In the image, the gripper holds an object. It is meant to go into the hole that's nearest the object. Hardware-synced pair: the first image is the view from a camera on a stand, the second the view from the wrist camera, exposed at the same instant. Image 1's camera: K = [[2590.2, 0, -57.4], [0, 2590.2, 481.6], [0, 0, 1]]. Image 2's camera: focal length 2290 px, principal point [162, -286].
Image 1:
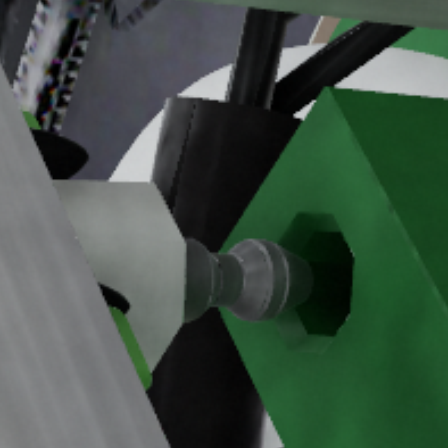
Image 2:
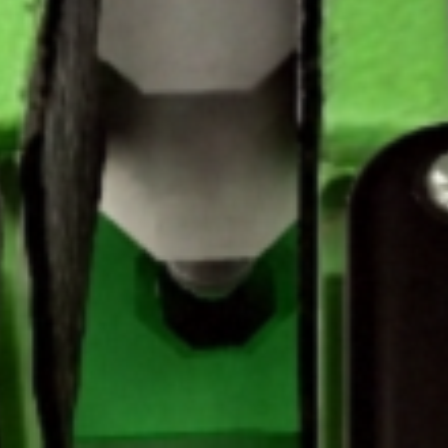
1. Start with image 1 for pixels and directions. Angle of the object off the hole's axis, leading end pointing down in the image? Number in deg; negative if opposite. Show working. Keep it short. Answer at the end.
Leading end at [302, 280]
20 mm back along its center line: [104, 279]
If it were straight, that would be at [103, 269]
The difference has a component of 9.8 px down in the image
At about 12.22 px/mm, that's 9.8 / 12.22 = 0.8 mm
Its back end leans asin(0.8 / 20) = 2° that way, so its leading end points up in the image
Answer: -2
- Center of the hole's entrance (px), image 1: [310, 282]
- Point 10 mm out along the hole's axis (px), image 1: [213, 277]
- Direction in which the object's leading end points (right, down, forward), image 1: [0.88, -0.03, 0.48]
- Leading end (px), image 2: [212, 278]
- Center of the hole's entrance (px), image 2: [214, 283]
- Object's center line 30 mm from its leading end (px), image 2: [199, 55]
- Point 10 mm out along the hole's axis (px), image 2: [206, 214]
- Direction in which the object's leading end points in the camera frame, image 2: [0.04, 0.67, 0.74]
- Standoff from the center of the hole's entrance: 0.8 mm
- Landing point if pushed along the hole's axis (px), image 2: [212, 283]
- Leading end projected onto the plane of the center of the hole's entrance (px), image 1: [309, 281]
